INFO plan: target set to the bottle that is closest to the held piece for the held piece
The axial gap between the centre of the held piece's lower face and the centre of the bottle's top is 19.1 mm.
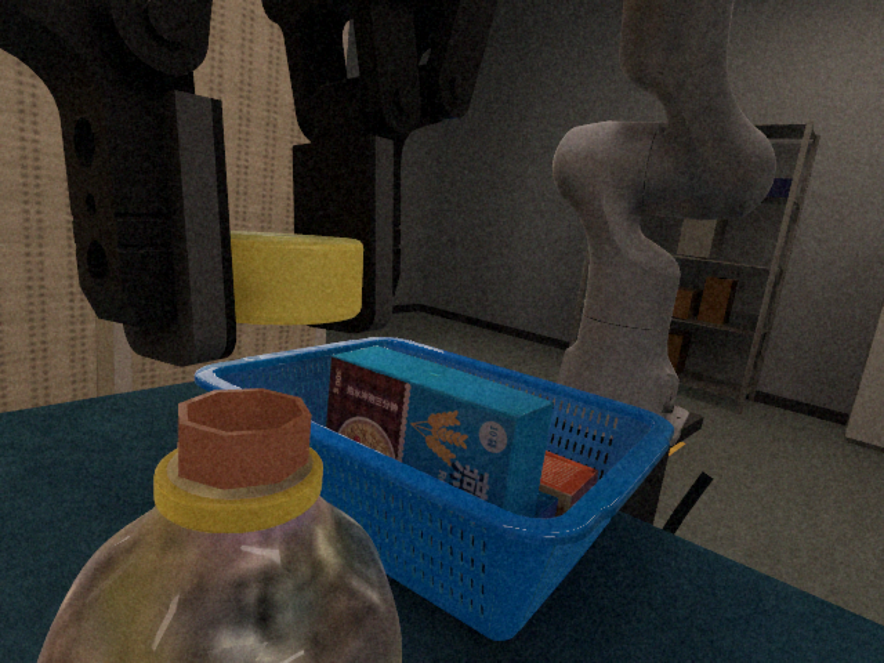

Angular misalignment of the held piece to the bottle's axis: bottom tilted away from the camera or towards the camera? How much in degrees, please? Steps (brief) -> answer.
If it were straight, the held piece would be seen about 78° from end-on
It's seen about 81° from end-on
Its tail end leans 81 - 78 = 3° away from the camera, so its bottom points towards the camera
Answer: towards, 3°

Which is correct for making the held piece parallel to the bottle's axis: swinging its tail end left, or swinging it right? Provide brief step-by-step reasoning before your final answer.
Bottom at (278, 311)
10 mm back along its center line: (279, 256)
If it were straight, that would be at (281, 256)
The difference has a component of 2.5 px left
At about 5.93 px/mm, that's 2.5 / 5.93 = 0.4 mm
Its tail end leans asin(0.4 / 10) = 2° that way, so its bottom points right
Answer: right

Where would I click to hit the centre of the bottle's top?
(245, 409)

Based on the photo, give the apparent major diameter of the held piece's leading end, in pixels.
172 px

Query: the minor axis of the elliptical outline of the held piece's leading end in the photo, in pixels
26 px

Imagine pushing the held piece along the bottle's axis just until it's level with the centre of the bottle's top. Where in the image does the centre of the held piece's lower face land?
(273, 411)

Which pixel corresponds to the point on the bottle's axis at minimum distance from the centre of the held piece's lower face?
(249, 309)
